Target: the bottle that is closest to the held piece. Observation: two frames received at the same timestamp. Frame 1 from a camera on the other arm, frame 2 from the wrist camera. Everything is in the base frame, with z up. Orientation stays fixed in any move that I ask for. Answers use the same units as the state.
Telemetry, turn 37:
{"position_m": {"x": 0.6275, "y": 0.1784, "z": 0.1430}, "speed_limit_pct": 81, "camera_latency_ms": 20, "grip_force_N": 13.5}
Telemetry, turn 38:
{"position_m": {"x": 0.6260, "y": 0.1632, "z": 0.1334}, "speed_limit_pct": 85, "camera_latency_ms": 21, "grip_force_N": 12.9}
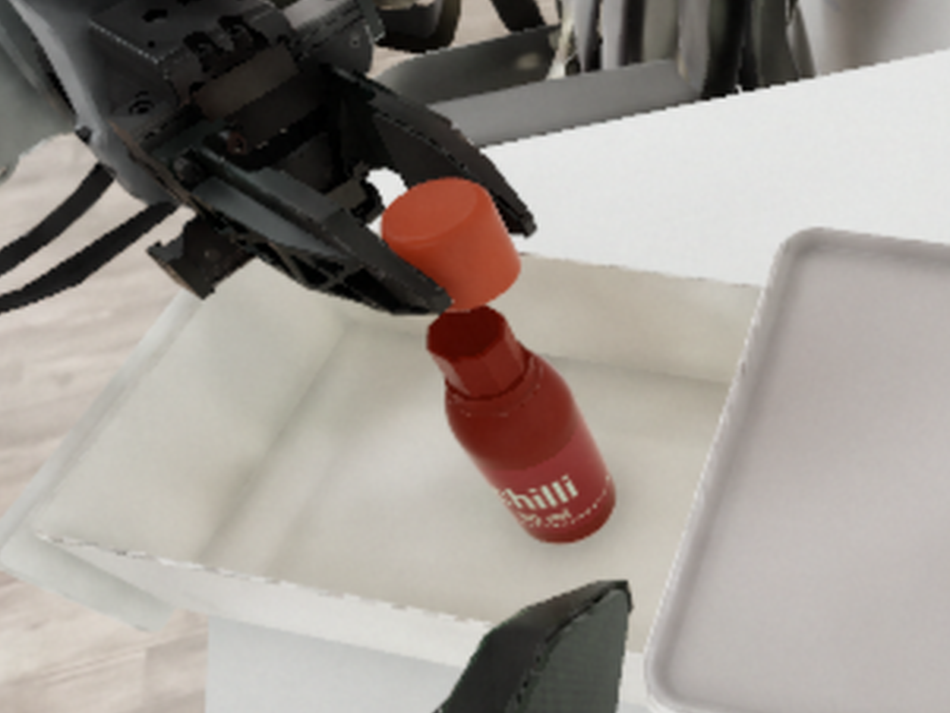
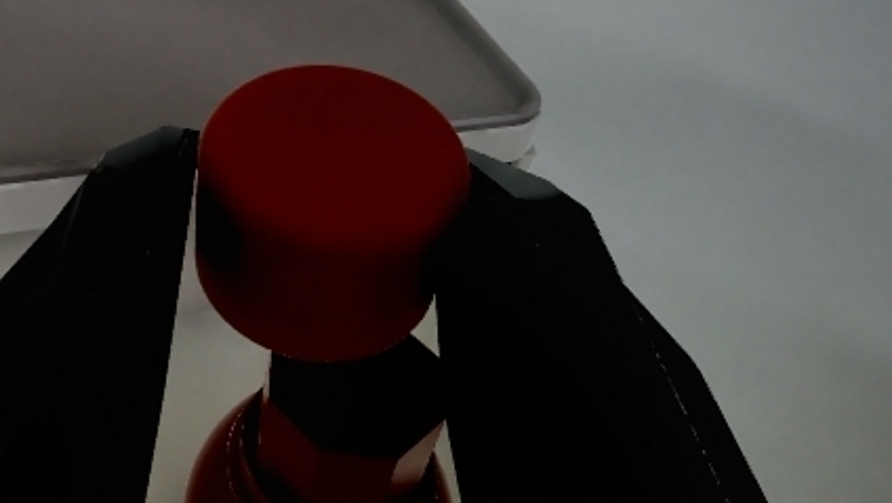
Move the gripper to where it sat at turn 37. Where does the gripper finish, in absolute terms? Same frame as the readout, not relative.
{"x": 0.6275, "y": 0.1784, "z": 0.1430}
